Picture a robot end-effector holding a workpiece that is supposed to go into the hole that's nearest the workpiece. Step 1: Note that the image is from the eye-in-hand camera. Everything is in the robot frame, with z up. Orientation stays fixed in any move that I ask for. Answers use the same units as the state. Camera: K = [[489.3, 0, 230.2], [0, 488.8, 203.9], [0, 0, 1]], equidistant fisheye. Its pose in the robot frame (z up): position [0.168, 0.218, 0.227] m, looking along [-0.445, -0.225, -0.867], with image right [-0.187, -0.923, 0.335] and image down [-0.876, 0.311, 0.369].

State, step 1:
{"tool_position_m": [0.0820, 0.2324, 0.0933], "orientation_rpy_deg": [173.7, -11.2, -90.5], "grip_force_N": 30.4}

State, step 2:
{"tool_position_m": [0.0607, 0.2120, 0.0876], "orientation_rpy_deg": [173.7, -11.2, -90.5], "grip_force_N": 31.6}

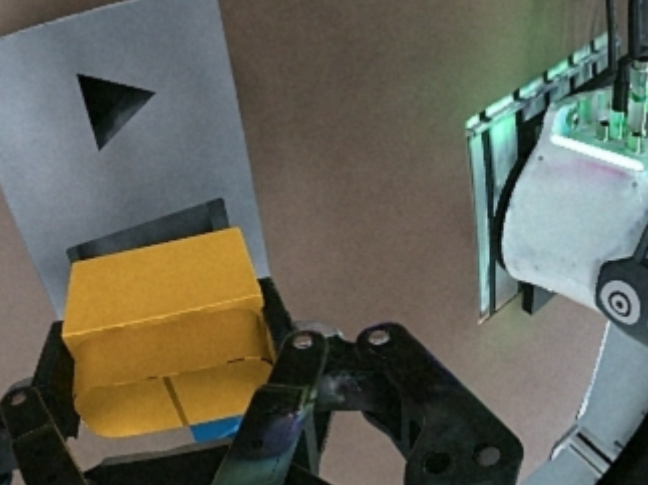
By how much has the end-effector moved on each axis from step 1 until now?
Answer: [-0.0213, -0.0204, -0.0057]
